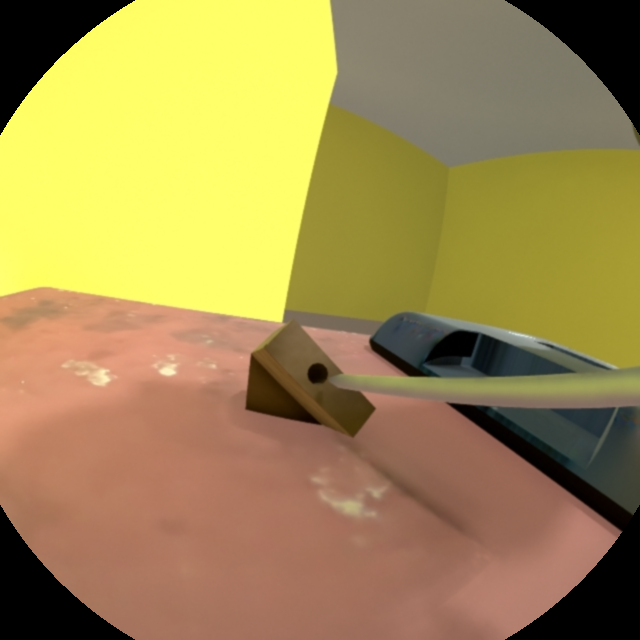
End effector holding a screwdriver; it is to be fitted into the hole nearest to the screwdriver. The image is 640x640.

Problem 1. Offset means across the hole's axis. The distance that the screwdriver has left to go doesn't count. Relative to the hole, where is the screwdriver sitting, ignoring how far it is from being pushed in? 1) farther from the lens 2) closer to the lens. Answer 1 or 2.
1

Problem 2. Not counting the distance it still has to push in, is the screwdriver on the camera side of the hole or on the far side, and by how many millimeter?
On the far side, 2.4 mm.

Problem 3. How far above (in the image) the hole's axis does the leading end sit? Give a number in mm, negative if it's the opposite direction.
-1.8

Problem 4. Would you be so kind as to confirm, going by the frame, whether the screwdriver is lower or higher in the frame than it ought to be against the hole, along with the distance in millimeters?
Lower, 1.8 mm

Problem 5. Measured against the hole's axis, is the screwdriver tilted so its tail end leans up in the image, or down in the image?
down

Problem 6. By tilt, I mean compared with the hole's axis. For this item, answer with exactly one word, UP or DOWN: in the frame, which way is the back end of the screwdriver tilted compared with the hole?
DOWN

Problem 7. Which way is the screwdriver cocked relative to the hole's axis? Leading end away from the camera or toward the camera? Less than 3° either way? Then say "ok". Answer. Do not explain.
ok
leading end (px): (330, 379)
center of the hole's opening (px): (317, 373)
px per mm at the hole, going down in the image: 3.0
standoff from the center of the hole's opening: 5.1 mm
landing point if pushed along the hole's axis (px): (324, 379)
